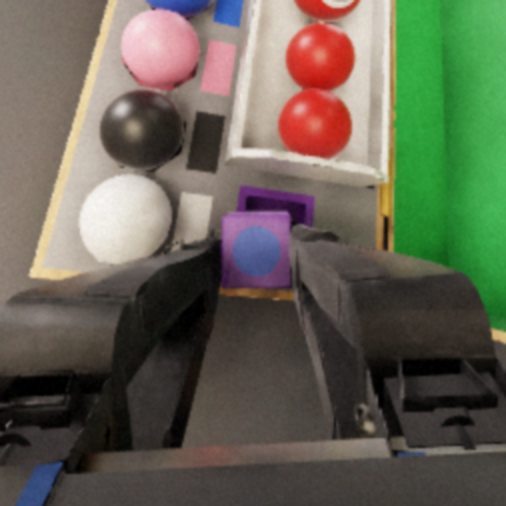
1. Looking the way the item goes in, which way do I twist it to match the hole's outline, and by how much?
Clockwise, 9°
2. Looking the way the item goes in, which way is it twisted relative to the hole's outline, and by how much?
Counterclockwise, 9°
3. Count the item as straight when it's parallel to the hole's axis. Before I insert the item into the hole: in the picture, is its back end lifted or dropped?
Dropped
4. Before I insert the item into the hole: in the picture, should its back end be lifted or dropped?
Lifted
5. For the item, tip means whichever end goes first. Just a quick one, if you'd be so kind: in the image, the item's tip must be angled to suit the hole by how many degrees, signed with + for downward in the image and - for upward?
+5°
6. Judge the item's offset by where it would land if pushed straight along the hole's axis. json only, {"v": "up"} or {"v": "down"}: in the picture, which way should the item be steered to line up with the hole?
{"v": "up"}
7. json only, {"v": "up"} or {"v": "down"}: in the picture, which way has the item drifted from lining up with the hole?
{"v": "down"}
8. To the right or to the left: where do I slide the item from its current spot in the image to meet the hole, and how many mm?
To the right, 7.9 mm
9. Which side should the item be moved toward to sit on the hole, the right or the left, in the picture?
right
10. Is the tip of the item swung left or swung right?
It's swung right.
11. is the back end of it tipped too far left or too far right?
left
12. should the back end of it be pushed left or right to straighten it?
right
